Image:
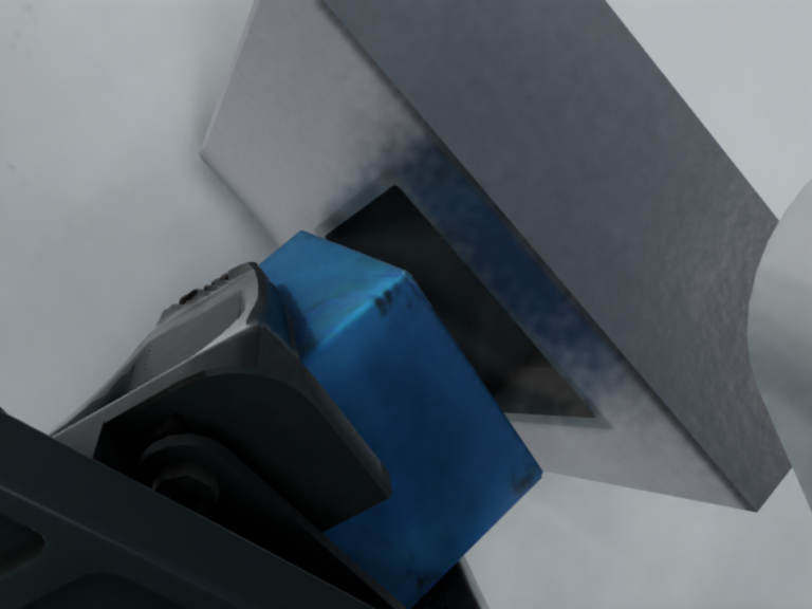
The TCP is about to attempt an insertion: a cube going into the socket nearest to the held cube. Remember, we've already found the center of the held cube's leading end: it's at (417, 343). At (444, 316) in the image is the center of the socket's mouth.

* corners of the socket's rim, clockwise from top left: (323, 236), (395, 183), (598, 418), (478, 411)
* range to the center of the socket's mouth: 16.7 cm
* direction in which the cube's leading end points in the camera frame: [0.74, -0.64, 0.22]
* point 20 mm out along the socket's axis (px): (369, 390)
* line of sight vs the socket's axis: 72 degrees
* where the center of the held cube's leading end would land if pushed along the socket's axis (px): (436, 324)
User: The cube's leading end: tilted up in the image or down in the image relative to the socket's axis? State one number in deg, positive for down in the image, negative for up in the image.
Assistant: 3
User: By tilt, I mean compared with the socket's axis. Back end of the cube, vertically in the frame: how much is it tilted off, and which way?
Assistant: 3°, up
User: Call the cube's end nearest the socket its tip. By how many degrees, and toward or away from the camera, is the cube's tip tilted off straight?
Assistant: 4 degrees, toward the camera.
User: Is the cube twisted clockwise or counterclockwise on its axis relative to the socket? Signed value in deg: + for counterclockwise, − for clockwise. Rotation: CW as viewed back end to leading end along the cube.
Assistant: -19
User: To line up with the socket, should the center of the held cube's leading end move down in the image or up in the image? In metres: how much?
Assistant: up, 0.0001 m
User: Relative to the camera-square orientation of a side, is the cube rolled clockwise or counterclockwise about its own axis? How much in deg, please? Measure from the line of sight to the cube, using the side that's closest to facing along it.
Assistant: clockwise, 29 degrees
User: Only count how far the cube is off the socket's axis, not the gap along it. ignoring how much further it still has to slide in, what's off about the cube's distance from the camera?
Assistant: it's too far
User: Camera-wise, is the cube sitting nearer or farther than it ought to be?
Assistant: farther
